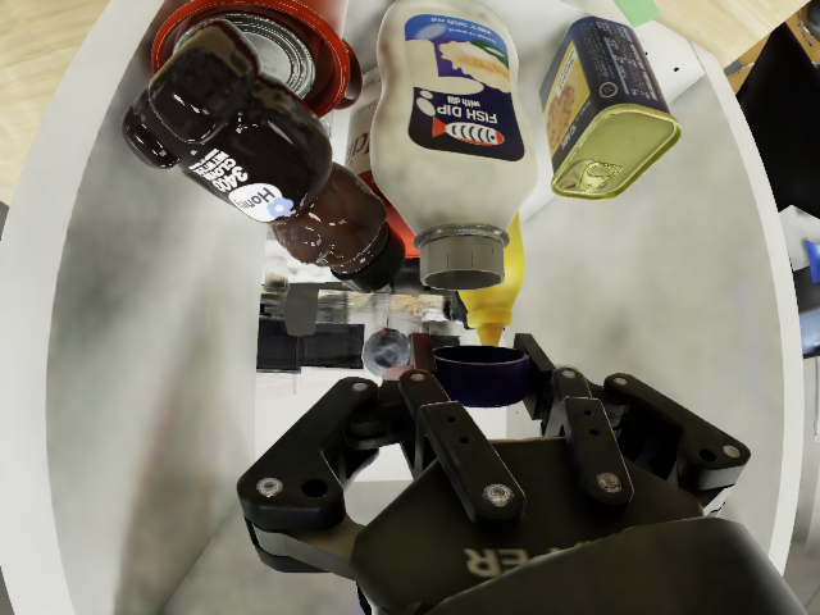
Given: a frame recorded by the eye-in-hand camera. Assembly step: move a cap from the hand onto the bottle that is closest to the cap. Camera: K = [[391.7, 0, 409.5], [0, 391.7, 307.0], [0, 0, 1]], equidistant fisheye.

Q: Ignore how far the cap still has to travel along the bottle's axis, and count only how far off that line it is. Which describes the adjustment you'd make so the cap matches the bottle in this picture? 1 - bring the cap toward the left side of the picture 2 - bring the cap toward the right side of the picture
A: 1
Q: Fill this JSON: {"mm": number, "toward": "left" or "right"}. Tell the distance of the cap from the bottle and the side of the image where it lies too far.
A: {"mm": 5.9, "toward": "right"}
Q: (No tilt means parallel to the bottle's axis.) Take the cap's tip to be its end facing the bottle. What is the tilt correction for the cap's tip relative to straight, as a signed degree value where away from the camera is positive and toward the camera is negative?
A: +14.7°
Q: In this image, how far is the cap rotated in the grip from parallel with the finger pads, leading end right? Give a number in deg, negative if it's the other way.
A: 0.0
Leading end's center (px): [478, 352]
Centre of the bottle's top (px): [462, 281]
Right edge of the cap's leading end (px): [529, 354]
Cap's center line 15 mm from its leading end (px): [476, 388]
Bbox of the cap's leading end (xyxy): [427, 343, 529, 363]
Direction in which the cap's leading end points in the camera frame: [0.02, -1.00, -0.08]
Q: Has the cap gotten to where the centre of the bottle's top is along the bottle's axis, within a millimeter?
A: No
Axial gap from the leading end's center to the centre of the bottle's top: 0.0294 m
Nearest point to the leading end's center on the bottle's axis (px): [463, 352]
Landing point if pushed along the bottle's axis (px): [476, 280]
